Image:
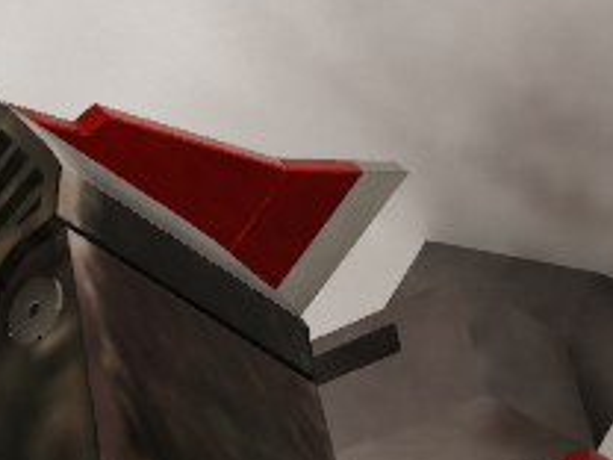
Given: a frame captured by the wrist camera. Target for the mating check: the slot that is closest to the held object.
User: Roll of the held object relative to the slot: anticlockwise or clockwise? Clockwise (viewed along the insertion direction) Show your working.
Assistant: Across its leading end, its midline runs from [294, 310] to [402, 166]
Matched to the slot, that would run from [270, 273] to [430, 203]
So it's rolled about 29° anticlockwise
So: Anticlockwise
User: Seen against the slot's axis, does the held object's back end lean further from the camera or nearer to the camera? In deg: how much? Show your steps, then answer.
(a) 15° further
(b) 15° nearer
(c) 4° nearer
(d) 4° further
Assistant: Leading end at [347, 239]
50 mm back along its center line: [164, 194]
If it were straight, that would be at [118, 111]
The difference has a component of 65.0 px nearer to the camera
At about 4.89 px/mm, that's 65.0 / 4.89 = 13.3 mm
Its back end leans asin(13.3 / 50) = 15° that way, so its leading end points further from the camera
So: b
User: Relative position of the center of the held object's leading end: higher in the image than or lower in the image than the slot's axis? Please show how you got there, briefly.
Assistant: Leading end at [347, 239], slot at [315, 371]
Gap along the axis ≈ 2.7 mm
Pushed straight in, it lands at [358, 246]
Its miss has a component of 131.5 px toward the top of the picture
Scale that way ≈ 6.6 px/mm
Offset = 131.5 / 6.6 = 19.9 mm
So: Higher
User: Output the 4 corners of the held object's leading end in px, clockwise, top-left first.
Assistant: [395, 160], [410, 172], [301, 317], [287, 304]
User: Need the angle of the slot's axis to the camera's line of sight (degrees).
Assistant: 42°
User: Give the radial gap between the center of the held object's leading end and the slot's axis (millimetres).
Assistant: 20.3 mm
